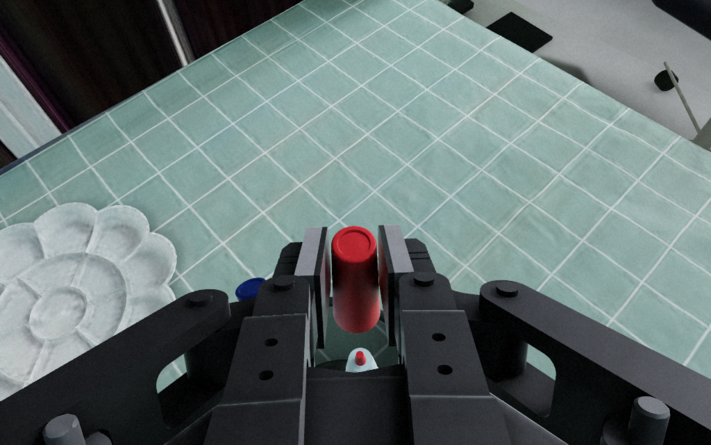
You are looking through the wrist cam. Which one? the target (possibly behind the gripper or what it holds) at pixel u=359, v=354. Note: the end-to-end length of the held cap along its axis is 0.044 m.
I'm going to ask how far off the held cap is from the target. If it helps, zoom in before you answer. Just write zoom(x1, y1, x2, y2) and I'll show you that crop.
zoom(280, 240, 410, 370)
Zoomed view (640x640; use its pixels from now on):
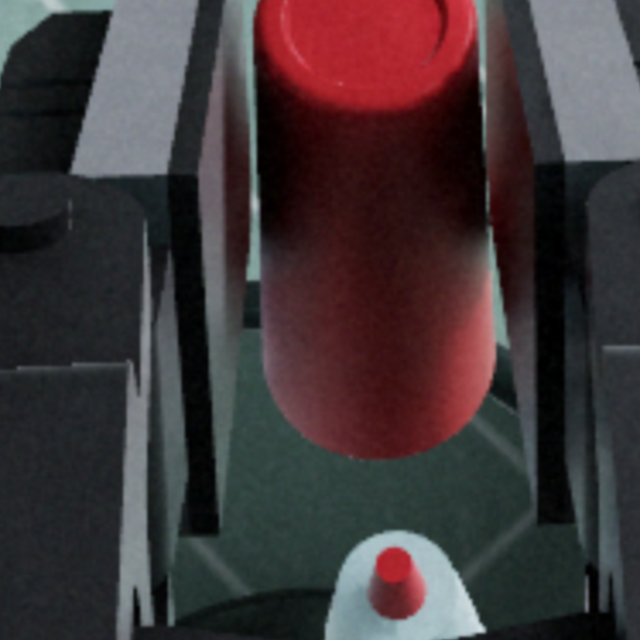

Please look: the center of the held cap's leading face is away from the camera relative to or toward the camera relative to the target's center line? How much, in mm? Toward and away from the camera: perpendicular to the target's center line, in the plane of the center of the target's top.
away, 8 mm

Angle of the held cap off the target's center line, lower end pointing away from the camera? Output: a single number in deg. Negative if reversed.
-4

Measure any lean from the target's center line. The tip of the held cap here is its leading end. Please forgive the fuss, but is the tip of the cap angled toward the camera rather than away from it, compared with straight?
Yes
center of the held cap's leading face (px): (379, 352)
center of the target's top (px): (394, 564)
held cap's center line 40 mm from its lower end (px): (366, 55)
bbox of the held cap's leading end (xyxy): [263, 250, 494, 461]
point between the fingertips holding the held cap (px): (366, 110)
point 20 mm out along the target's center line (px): (384, 479)
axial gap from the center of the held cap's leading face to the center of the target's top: 24 mm
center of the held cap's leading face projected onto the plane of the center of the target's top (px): (391, 464)
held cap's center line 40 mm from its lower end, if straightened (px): (351, 96)
